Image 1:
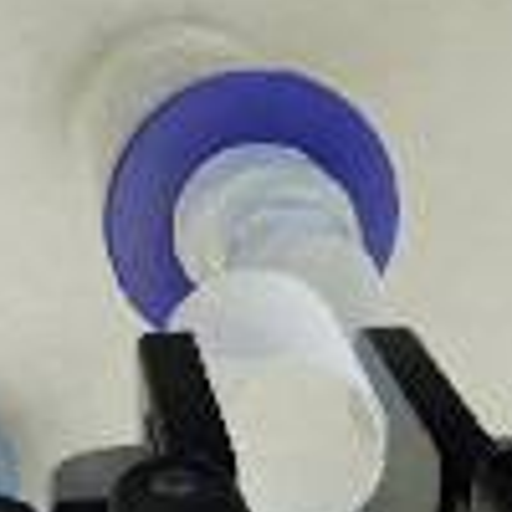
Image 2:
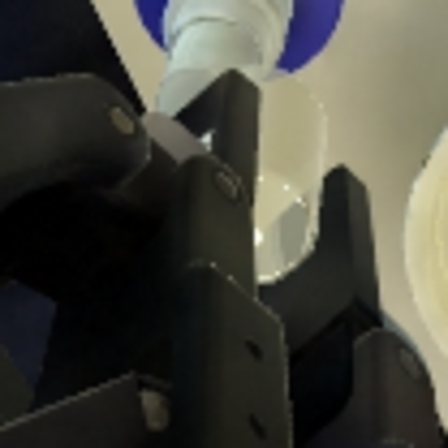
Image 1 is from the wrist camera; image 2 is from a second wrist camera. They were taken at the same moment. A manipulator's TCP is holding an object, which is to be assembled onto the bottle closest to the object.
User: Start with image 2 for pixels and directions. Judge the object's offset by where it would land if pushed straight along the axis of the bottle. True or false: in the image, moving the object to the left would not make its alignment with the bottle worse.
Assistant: True
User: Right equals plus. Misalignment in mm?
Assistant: 12.0 mm
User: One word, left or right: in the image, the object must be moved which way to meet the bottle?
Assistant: left
